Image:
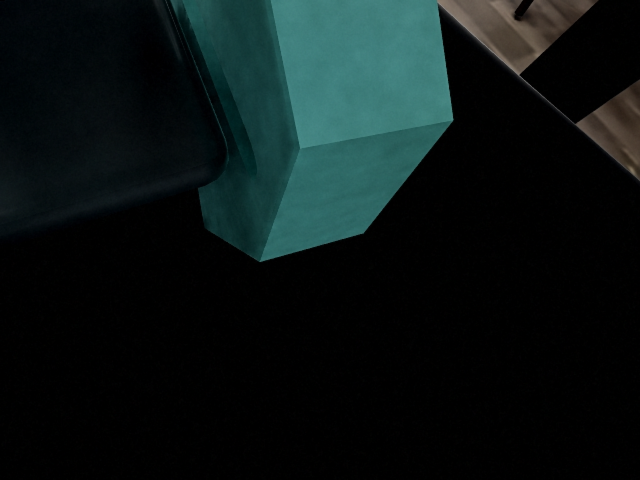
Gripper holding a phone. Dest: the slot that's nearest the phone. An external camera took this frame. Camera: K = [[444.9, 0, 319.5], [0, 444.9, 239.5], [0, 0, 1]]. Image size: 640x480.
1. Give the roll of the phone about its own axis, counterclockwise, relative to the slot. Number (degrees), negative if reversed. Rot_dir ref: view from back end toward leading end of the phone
0
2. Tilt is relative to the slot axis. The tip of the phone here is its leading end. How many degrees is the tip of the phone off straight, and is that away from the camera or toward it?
6°, toward the camera
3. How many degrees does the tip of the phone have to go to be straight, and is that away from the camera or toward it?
6°, away from the camera
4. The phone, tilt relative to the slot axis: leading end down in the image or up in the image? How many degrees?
Up, 8°
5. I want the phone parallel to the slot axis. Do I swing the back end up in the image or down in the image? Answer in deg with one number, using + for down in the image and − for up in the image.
-8
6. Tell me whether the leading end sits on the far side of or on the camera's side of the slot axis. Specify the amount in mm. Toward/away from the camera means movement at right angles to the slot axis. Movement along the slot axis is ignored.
Far side, 8 mm
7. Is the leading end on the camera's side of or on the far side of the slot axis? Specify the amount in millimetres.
Far side, 8 mm
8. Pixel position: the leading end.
[196, 66]
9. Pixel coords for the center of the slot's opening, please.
[212, 62]
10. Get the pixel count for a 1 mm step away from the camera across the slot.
1.0
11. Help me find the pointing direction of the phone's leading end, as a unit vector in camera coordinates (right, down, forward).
[0.92, -0.33, 0.22]
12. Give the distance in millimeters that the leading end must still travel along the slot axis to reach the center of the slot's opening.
2 mm
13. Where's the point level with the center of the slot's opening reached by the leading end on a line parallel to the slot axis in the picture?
[205, 65]
